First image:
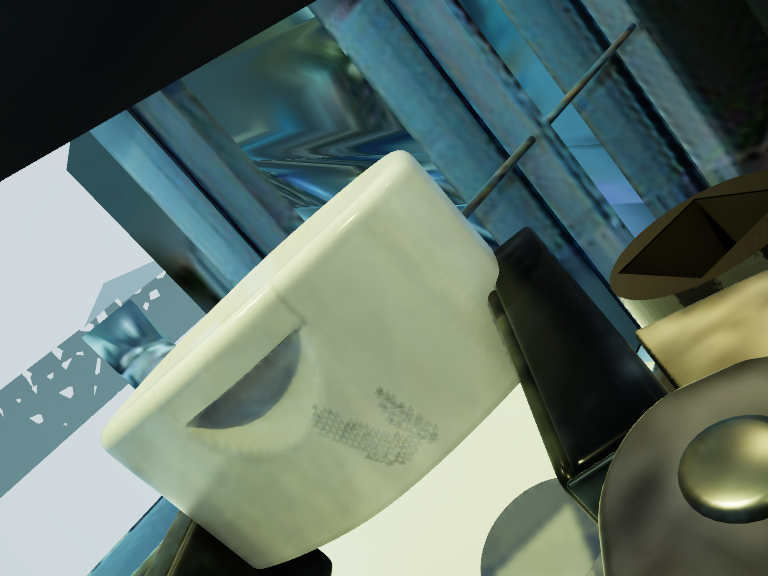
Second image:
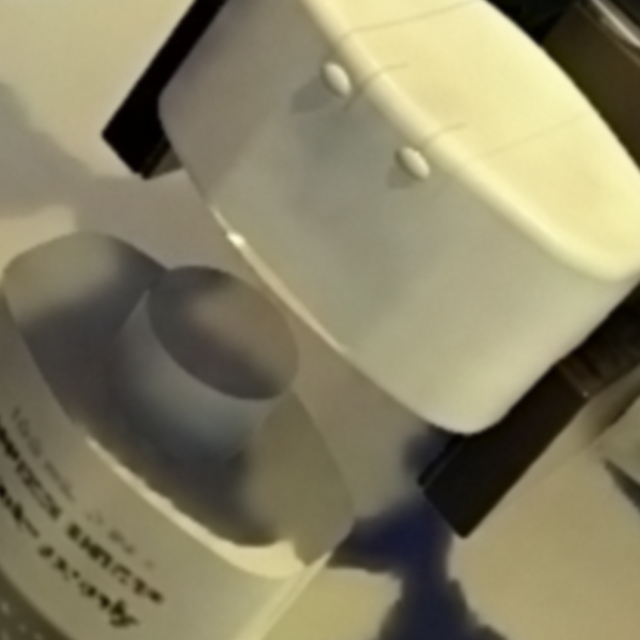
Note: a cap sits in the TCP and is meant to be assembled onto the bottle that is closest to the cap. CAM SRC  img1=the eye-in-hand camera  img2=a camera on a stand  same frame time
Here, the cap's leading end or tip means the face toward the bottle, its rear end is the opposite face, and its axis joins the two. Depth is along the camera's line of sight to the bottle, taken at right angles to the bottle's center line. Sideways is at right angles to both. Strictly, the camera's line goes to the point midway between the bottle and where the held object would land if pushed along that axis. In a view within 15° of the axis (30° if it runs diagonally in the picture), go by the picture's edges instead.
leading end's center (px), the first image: [386, 423]
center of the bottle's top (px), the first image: [539, 536]
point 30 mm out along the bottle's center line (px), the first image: [374, 357]
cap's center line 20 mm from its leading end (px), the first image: [267, 309]
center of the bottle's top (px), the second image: [224, 329]
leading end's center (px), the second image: [343, 240]
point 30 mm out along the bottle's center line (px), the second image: [364, 133]
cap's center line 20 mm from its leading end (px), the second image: [458, 98]
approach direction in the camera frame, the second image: [-0.49, 0.75, 0.44]
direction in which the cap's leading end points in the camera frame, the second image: [-0.54, 0.74, 0.39]
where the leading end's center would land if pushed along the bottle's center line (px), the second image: [241, 380]
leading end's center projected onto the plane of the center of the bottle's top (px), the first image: [497, 541]
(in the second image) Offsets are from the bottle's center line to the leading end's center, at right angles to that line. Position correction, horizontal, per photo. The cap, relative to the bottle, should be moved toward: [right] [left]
Left
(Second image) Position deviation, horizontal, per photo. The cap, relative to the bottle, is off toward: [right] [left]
Right
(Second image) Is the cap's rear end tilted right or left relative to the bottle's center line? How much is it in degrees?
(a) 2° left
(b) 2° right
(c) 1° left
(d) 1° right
b
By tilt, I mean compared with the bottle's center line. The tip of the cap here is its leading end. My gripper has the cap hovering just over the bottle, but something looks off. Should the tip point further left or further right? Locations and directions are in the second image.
Further right.
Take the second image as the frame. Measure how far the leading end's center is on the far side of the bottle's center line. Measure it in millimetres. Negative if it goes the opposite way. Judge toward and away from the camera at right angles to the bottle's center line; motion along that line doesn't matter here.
-5
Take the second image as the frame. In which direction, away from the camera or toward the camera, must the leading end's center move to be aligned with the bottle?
away
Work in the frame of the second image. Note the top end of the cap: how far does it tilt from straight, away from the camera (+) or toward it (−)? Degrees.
4°
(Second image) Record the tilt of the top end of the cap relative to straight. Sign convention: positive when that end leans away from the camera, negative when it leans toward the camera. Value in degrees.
4°
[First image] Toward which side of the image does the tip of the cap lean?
Right
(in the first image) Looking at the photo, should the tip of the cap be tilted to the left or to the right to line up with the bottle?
To the left.
